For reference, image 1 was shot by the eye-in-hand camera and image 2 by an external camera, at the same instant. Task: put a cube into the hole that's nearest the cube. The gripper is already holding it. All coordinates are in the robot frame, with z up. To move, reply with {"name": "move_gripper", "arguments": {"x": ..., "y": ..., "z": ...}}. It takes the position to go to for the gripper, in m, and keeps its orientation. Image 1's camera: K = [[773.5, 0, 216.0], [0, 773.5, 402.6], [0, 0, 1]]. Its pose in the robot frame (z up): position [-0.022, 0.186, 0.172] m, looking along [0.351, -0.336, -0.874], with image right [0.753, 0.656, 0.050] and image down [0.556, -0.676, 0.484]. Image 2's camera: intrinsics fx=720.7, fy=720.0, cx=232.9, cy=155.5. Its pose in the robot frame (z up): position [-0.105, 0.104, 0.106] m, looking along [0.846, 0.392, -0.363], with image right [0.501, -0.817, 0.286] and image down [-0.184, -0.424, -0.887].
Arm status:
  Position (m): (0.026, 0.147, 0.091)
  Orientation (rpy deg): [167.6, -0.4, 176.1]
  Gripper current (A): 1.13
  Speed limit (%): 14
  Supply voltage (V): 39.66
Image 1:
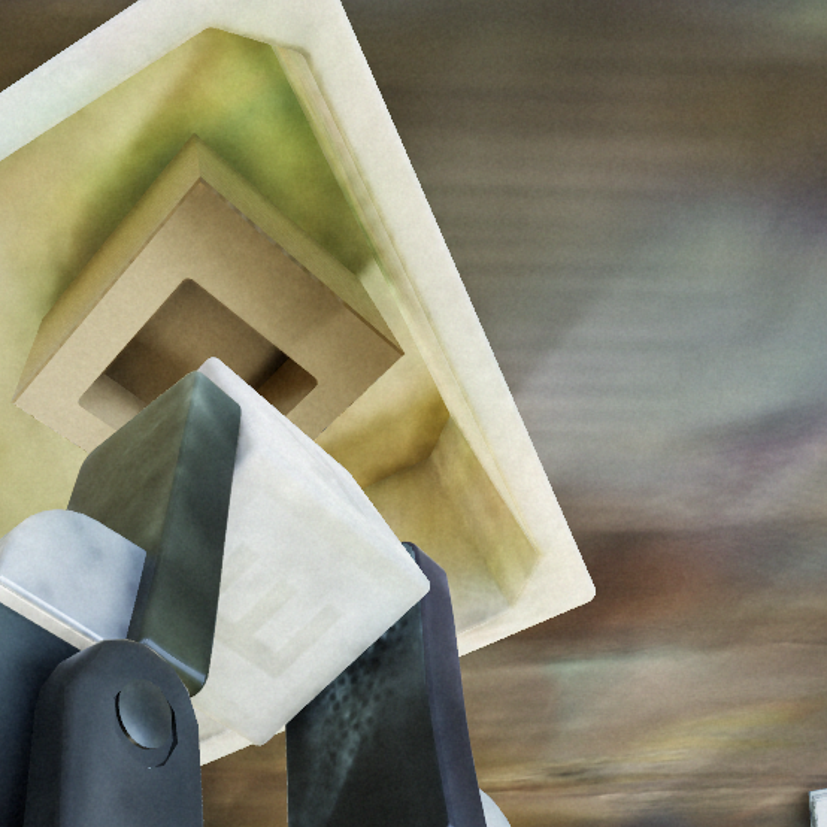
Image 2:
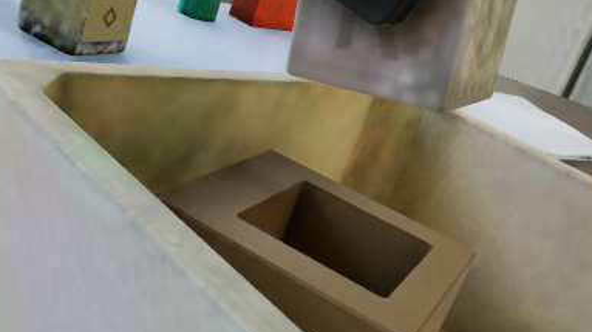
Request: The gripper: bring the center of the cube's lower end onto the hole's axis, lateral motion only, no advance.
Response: {"name": "move_gripper", "arguments": {"x": 0.025, "y": 0.146, "z": 0.091}}

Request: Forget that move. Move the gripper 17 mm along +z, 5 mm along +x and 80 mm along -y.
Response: {"name": "move_gripper", "arguments": {"x": 0.031, "y": 0.067, "z": 0.108}}
